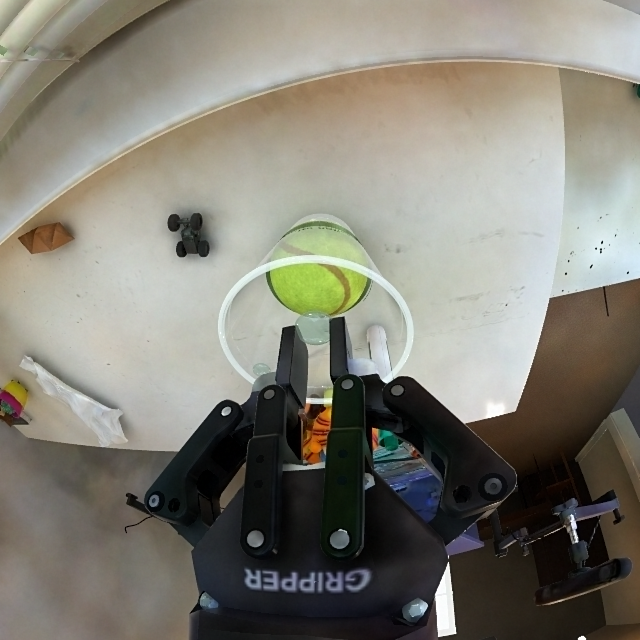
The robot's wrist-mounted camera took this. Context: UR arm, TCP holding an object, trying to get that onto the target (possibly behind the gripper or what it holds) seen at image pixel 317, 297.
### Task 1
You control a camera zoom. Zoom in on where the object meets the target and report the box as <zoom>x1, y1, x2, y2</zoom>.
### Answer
<zoom>260, 260, 360, 360</zoom>
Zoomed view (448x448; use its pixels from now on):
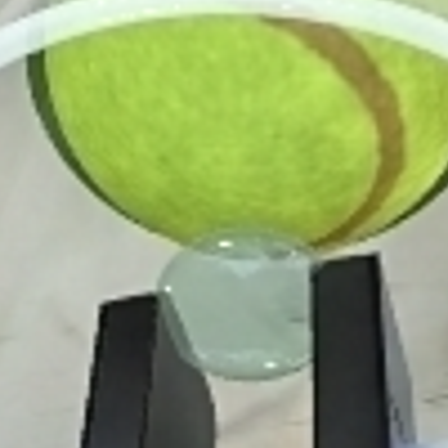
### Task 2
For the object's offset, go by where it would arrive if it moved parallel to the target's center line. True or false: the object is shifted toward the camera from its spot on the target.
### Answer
True
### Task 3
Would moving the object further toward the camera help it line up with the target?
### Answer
No
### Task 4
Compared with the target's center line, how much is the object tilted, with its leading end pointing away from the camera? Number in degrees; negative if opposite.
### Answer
-1
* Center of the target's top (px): (257, 168)
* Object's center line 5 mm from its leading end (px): (247, 319)
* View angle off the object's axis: 41°
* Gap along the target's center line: 28.9 mm
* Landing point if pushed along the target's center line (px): (257, 143)
